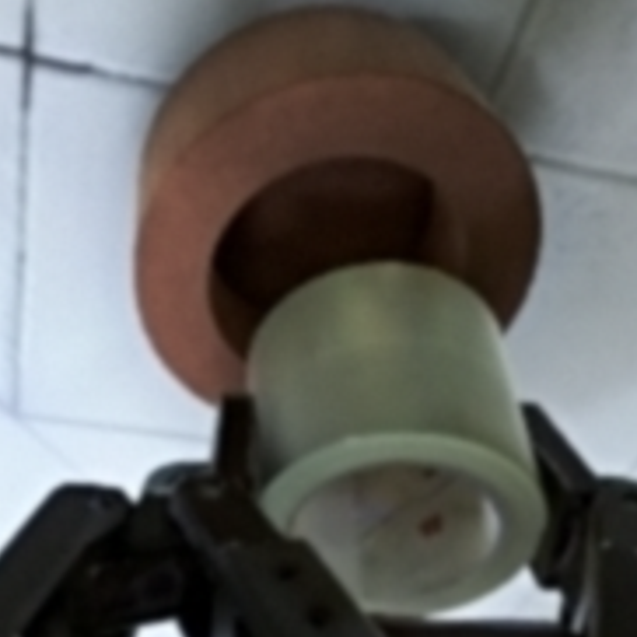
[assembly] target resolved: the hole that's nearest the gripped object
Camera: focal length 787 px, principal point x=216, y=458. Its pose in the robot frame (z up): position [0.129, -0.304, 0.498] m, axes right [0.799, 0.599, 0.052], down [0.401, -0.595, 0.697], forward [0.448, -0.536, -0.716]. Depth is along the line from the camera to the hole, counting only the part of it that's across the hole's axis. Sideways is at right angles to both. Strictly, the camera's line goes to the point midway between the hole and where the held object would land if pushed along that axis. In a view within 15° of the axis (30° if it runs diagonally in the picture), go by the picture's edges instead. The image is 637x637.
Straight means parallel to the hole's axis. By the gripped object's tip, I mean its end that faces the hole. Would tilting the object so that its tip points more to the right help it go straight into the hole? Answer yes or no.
no

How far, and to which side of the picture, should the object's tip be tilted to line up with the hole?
6.6° to the left
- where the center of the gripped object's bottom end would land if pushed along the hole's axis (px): x=363, y=344

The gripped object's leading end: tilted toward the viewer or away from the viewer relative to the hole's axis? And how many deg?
0.5° toward
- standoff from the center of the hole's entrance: 10.1 mm
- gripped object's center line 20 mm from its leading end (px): x=379, y=432
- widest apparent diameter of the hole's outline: 267 px
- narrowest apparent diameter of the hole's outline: 220 px

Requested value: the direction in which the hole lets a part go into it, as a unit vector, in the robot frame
[0.00, 0.00, -1.00]
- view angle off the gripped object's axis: 41.0°

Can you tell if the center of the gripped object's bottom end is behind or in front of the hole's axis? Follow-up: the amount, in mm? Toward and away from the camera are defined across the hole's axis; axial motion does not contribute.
18.3 mm behind

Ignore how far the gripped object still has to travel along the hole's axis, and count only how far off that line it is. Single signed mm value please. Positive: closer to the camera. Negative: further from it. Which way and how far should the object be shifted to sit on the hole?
18.3
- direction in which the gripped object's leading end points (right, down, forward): [0.05, -0.73, 0.68]

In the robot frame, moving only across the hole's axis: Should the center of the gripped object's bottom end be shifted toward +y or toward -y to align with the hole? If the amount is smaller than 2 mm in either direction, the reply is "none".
+y

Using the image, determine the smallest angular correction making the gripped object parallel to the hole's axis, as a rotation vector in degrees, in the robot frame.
[-6, 3, 0]

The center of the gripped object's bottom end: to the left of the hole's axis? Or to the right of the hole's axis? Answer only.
right

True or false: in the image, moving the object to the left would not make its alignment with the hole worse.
True
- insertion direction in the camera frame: [-0.05, -0.70, 0.72]
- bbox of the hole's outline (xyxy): [207, 156, 466, 385]
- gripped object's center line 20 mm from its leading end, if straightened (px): x=390, y=429
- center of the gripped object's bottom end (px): x=371, y=370
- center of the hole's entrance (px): x=336, y=284
